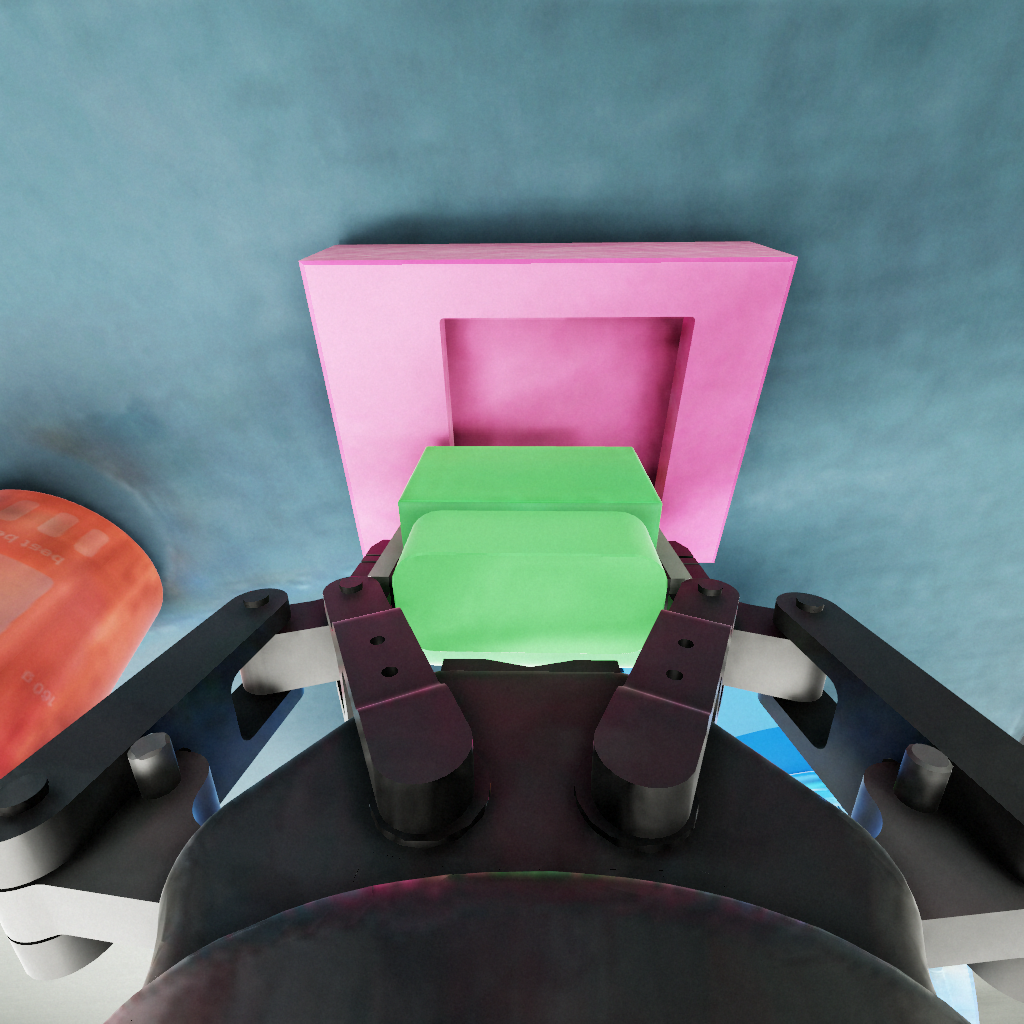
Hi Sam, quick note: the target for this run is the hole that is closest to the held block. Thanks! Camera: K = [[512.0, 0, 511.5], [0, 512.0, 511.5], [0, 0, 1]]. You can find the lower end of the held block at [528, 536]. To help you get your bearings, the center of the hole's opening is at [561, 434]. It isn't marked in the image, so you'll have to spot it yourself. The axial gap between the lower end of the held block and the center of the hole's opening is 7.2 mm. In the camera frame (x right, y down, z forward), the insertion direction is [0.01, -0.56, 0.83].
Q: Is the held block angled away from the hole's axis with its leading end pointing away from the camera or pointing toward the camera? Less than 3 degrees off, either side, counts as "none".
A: away

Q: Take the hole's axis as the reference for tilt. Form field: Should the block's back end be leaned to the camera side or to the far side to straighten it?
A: The back end should be leaned 7° to the far side.

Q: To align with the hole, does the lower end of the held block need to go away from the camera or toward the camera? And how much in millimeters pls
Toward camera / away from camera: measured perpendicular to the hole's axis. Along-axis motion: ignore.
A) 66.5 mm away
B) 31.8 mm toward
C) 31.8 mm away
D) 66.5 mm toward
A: B

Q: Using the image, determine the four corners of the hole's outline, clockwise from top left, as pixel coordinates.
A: [439, 318], [695, 316], [657, 525], [456, 525]

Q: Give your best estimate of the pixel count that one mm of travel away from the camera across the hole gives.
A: 3.0

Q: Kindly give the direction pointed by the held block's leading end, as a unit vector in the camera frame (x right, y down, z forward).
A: [0.03, -0.46, 0.89]

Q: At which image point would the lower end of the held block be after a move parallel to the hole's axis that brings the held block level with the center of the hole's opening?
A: [527, 523]
